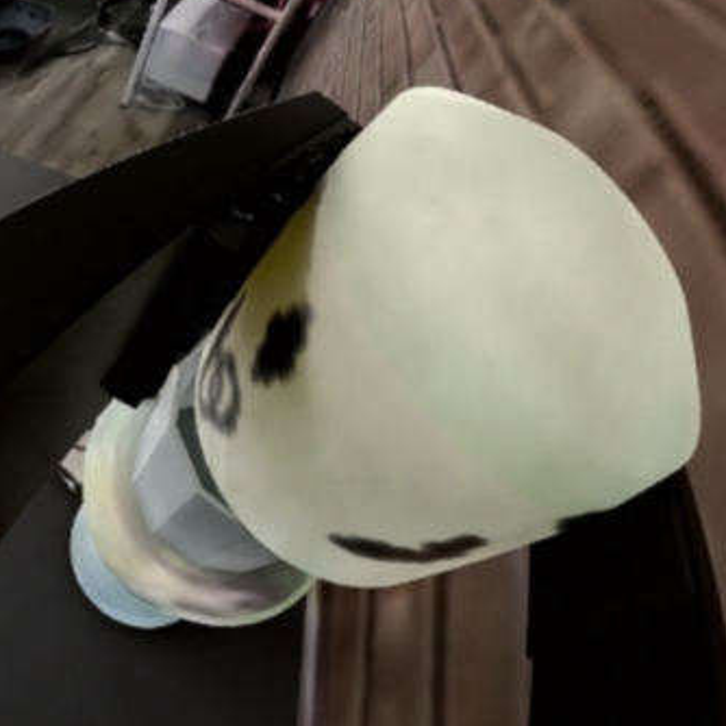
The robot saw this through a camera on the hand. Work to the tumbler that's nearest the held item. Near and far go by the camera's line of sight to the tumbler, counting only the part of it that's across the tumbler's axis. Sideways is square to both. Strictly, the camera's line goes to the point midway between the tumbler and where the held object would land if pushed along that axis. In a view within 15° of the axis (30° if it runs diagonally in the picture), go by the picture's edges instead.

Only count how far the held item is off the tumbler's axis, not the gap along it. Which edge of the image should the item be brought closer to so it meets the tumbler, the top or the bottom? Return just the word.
top
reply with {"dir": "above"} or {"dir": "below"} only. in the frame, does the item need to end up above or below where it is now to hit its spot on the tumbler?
{"dir": "above"}
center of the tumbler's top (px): x=292, y=422
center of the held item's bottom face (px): x=358, y=418
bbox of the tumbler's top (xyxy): [171, 316, 394, 544]
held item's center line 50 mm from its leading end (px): x=554, y=269
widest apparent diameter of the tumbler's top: 244 px
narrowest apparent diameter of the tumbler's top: 203 px
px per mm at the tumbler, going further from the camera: 3.5
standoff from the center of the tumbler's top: 23.1 mm
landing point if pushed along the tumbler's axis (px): x=305, y=456
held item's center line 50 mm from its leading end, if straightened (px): x=556, y=271
